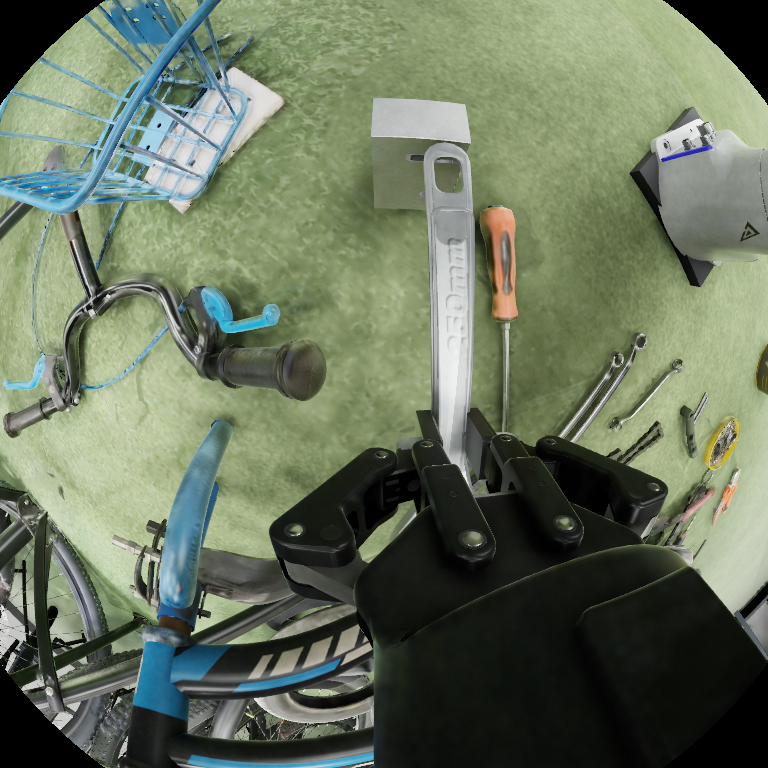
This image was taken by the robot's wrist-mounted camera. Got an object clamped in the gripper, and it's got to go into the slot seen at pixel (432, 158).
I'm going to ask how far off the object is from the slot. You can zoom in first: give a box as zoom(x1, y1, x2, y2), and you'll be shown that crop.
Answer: zoom(350, 70, 580, 300)
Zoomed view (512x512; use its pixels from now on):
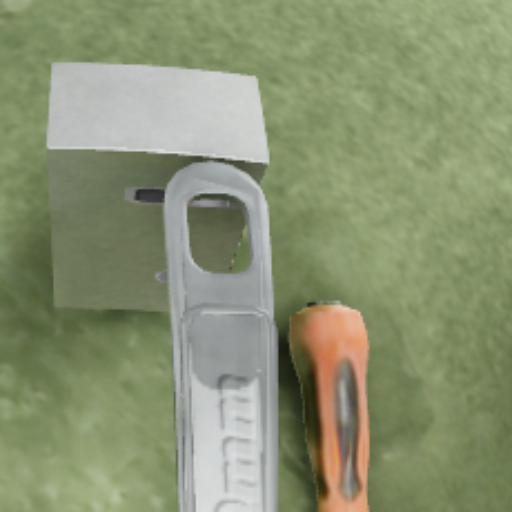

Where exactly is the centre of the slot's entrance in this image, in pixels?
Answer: (182, 198)

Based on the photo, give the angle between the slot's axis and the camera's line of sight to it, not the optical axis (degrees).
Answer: 51°

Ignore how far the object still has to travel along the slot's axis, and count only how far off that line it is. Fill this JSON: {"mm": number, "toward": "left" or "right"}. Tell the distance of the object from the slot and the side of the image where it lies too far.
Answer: {"mm": 8.0, "toward": "right"}

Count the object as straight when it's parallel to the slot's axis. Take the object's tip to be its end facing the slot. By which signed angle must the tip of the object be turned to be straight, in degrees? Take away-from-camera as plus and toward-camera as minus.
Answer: +11°

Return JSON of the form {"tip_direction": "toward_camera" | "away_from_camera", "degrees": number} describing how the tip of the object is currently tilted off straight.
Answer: {"tip_direction": "toward_camera", "degrees": 11}

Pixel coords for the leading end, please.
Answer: (212, 164)

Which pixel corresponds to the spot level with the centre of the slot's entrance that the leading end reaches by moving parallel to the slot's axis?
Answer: (210, 144)

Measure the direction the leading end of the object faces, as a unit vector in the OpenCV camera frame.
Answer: [-0.01, -0.98, -0.20]

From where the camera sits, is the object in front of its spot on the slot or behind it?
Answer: in front

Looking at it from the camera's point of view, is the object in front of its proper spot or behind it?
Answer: front

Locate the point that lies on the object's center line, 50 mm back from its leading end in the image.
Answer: (222, 353)

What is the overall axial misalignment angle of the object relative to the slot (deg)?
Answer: 11°
